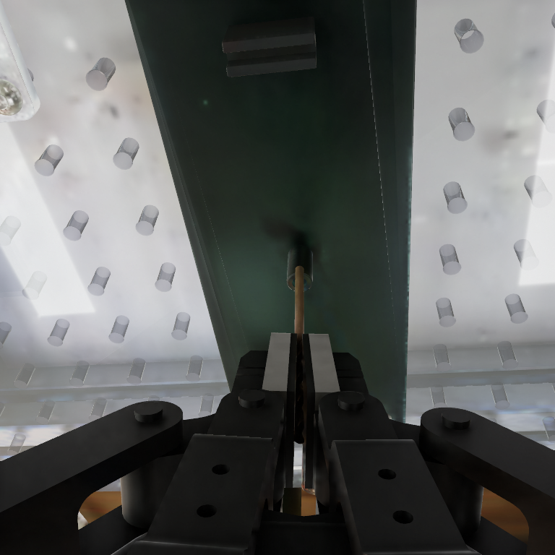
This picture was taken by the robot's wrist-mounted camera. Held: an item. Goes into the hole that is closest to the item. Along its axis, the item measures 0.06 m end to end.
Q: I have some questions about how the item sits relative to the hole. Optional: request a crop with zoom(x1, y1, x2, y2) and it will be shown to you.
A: zoom(240, 200, 360, 320)
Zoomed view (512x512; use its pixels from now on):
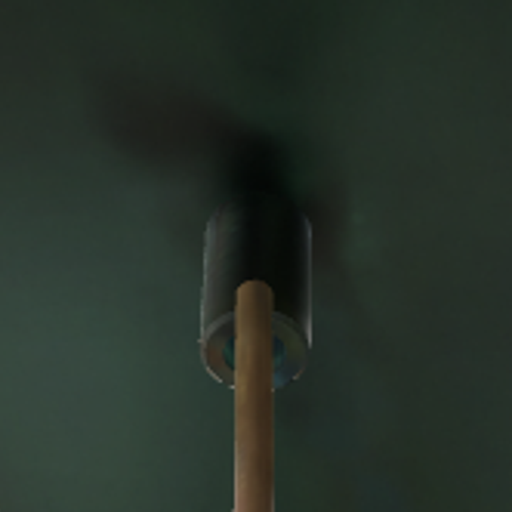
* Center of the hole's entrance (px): (254, 353)
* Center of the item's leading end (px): (254, 291)
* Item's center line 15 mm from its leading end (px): (253, 439)
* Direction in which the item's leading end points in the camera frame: [0.03, -0.65, 0.76]
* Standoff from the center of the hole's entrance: 0.0029 m
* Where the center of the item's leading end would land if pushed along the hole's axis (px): (255, 265)
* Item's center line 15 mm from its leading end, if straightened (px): (249, 439)
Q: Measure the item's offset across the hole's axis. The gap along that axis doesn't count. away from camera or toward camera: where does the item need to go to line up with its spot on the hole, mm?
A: away from camera, 8.1 mm
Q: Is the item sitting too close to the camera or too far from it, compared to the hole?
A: Too close
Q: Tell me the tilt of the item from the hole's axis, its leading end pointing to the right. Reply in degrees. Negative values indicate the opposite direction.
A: -1
